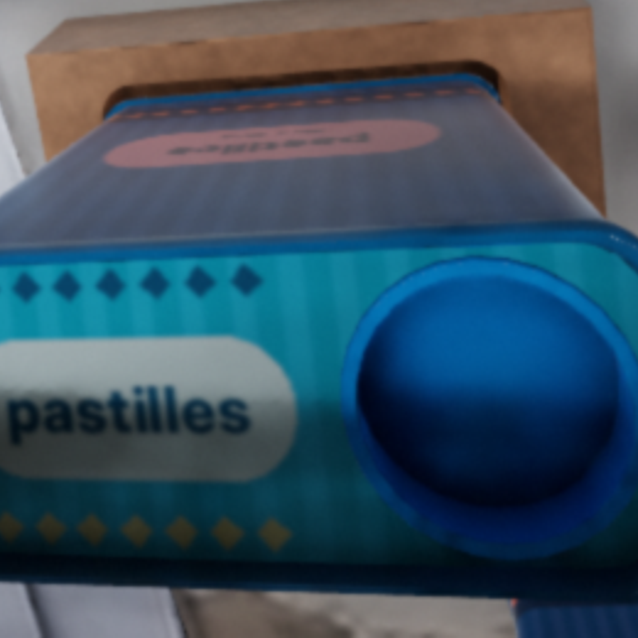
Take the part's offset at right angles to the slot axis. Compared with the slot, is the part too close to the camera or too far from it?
Too close
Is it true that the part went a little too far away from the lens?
No
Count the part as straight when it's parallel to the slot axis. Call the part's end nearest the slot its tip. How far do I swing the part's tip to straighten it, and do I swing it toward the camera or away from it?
12°, toward the camera
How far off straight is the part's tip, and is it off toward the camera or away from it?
12°, away from the camera
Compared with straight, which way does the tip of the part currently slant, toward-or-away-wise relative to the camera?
Away from the camera
